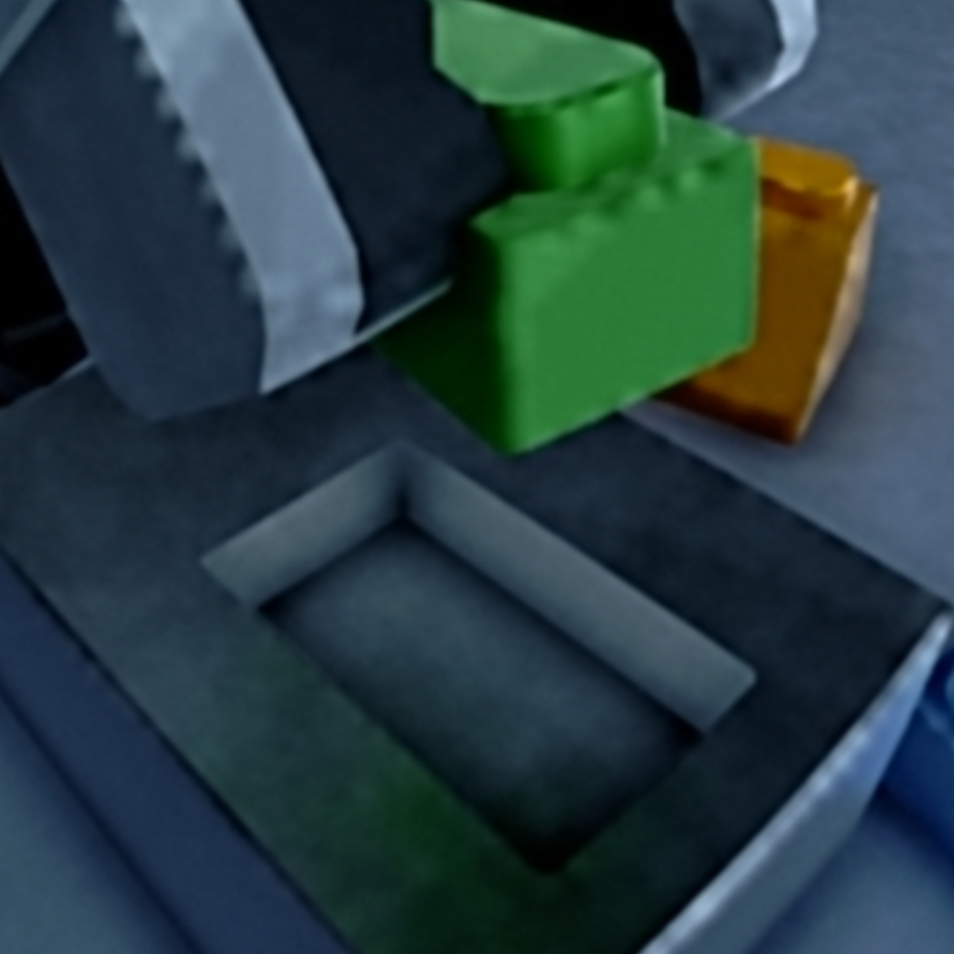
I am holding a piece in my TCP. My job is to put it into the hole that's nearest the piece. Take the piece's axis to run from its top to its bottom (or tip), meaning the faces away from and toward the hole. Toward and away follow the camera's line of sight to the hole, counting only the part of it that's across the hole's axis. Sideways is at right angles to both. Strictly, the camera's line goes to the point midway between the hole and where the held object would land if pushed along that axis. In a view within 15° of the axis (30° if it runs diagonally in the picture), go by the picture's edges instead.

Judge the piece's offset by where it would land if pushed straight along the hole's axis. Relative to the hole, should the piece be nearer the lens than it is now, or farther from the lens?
Nearer

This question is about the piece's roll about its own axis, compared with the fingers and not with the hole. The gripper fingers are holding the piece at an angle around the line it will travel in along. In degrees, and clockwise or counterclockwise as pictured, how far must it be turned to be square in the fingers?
14.4 degrees, counterclockwise

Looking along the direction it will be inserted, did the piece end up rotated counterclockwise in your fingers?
No

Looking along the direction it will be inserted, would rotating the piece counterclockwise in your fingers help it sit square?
Yes

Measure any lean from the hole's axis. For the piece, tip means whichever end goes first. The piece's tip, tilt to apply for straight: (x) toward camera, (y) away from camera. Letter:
y

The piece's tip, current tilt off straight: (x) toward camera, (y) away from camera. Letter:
x

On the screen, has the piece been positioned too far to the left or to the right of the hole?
It has been positioned too far to the left.

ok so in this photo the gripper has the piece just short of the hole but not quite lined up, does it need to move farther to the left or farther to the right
farther to the right

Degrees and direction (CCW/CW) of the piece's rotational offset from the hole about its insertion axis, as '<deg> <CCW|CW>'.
14.0 CW

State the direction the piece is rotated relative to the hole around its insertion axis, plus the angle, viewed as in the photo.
clockwise, 14.0°

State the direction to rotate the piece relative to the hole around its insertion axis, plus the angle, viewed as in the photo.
counterclockwise, 14.0°

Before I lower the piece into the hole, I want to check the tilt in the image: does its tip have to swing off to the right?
No
